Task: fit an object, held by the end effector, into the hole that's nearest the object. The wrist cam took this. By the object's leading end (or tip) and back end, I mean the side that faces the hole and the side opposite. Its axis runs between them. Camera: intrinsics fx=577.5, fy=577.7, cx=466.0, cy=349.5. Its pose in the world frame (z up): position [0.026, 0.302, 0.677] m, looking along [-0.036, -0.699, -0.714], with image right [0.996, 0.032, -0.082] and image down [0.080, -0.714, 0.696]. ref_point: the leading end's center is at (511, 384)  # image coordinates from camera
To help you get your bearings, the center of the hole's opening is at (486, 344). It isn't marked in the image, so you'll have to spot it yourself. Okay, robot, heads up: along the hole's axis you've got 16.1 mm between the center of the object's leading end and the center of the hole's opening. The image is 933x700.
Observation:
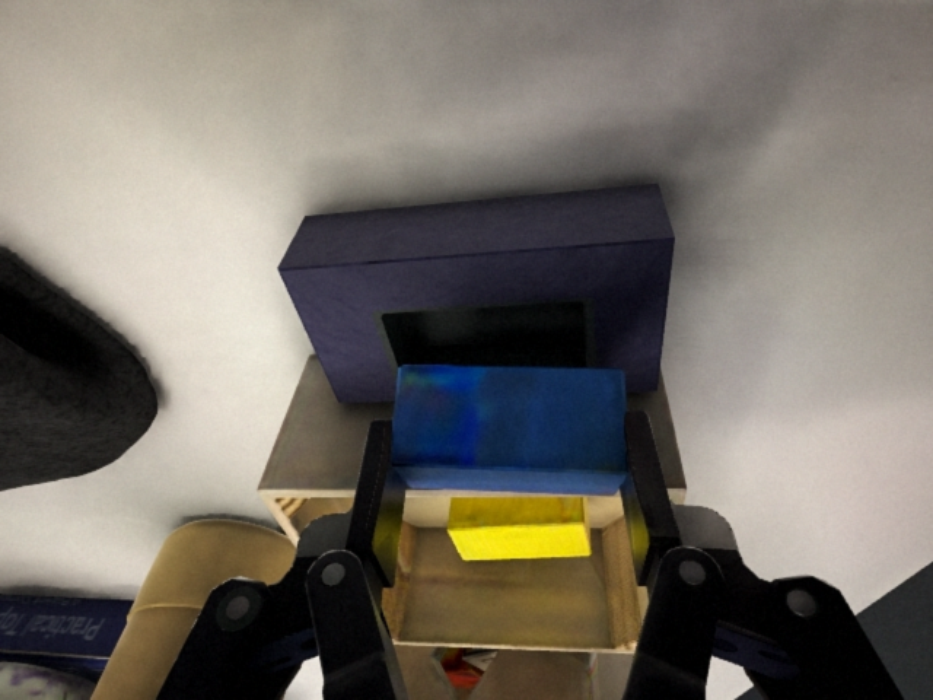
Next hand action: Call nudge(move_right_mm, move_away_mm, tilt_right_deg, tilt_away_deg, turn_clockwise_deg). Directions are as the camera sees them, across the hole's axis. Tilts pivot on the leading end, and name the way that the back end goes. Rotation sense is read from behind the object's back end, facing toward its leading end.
nudge(-7.9, 0.1, -1, -22, -4)
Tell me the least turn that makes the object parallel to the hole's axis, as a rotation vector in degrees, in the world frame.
[-22, -2, 0]
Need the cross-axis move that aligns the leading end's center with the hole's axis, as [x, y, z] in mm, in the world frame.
[-7.8, -0.4, 0.0]
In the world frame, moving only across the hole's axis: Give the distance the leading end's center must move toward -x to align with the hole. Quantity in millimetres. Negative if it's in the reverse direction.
7.8
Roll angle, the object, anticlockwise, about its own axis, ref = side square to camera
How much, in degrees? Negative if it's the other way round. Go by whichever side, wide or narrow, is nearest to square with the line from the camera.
2
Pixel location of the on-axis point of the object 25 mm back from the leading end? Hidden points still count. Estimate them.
(508, 472)
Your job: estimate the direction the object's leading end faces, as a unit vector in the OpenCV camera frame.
[0.06, -0.91, 0.41]
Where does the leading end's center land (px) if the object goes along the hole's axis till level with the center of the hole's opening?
(512, 345)
